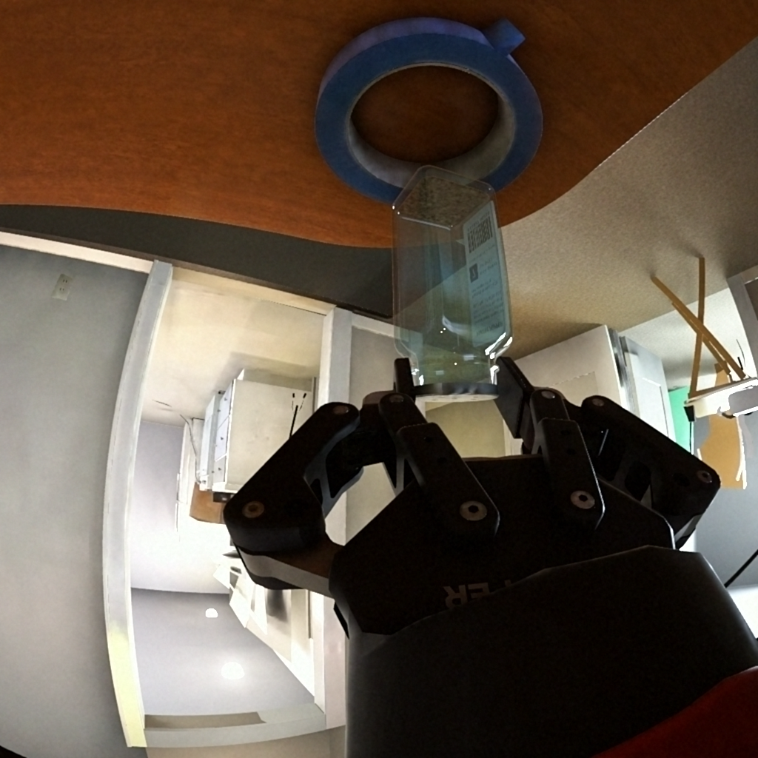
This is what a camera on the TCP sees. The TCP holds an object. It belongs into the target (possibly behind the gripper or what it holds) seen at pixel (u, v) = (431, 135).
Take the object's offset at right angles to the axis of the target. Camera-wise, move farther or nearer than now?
Nearer

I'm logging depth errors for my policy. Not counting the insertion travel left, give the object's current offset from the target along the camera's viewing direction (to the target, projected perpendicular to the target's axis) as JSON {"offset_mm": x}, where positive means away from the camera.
{"offset_mm": 33.2}

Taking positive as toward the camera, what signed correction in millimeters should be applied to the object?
+33.2 mm

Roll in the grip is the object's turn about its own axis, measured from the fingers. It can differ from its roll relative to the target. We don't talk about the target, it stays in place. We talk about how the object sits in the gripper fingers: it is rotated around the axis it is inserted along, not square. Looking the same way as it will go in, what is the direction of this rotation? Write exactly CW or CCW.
CW

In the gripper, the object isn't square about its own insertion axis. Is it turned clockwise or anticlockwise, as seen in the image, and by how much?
clockwise, 21°

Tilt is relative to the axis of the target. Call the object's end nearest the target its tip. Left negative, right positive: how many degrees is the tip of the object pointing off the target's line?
2°

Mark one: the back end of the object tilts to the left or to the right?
left

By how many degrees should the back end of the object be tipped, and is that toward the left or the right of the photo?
2°, toward the right.

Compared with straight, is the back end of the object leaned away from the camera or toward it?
Away from the camera

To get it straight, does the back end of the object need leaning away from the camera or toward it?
Toward the camera

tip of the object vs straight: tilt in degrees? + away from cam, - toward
-11°
